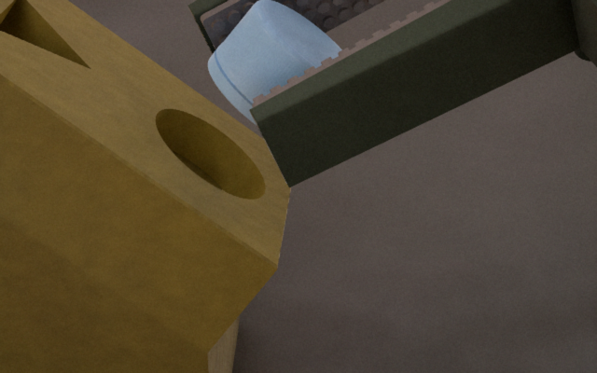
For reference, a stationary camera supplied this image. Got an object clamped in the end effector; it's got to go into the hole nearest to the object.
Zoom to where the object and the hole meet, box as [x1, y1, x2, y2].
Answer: [30, 0, 370, 340]
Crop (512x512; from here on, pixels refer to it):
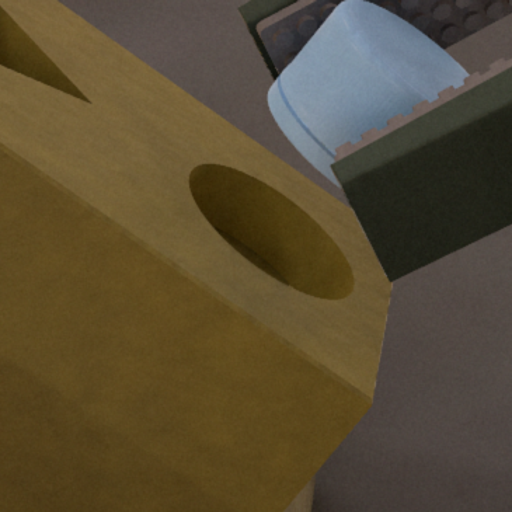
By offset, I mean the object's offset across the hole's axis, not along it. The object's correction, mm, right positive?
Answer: -1.9 mm
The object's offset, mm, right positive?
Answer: 1.9 mm
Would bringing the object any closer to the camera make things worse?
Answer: Yes
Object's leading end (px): (348, 153)
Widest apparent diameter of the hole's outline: 201 px
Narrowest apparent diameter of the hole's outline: 73 px
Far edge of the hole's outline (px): (294, 203)
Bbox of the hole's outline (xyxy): [188, 163, 353, 299]
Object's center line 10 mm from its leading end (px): (387, 105)
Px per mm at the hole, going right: 6.3
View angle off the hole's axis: 69°
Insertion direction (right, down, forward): [-0.59, 0.73, 0.35]
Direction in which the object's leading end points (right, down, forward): [-0.61, 0.71, 0.34]
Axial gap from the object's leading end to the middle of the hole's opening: 0.0196 m
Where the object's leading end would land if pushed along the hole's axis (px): (275, 246)
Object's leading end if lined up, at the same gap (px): (344, 138)
